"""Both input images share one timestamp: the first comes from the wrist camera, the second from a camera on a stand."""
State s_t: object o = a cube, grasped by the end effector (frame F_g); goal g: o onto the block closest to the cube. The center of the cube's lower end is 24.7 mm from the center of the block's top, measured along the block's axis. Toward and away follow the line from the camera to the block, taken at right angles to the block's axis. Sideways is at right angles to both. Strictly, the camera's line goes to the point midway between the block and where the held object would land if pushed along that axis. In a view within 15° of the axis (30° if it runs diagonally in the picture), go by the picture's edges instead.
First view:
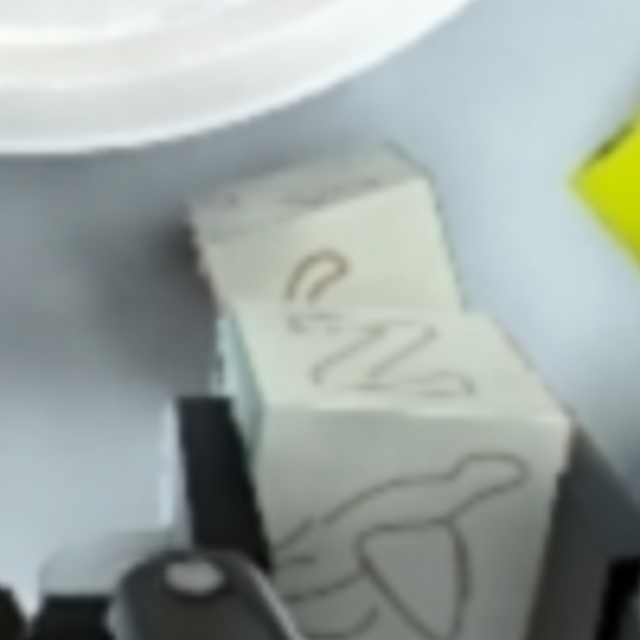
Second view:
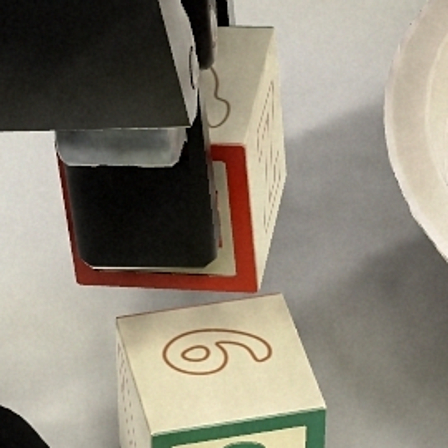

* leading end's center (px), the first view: [342, 432]
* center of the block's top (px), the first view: [346, 321]
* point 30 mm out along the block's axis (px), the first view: [391, 393]
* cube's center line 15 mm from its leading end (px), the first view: [367, 490]
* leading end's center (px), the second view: [183, 228]
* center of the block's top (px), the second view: [218, 360]
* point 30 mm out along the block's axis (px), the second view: [218, 220]
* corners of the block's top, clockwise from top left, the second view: [113, 315], [282, 290], [328, 408], [149, 436]
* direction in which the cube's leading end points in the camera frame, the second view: [0.13, 0.72, 0.68]
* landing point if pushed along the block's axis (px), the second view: [184, 342]
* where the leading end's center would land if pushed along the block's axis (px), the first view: [312, 368]
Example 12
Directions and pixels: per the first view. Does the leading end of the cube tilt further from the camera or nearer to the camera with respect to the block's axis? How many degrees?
5 degrees nearer
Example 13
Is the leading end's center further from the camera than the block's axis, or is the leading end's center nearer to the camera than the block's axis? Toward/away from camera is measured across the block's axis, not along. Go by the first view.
further
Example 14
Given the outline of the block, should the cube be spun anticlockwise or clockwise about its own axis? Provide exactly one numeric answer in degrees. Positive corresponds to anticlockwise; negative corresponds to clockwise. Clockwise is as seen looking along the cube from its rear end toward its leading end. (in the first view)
22
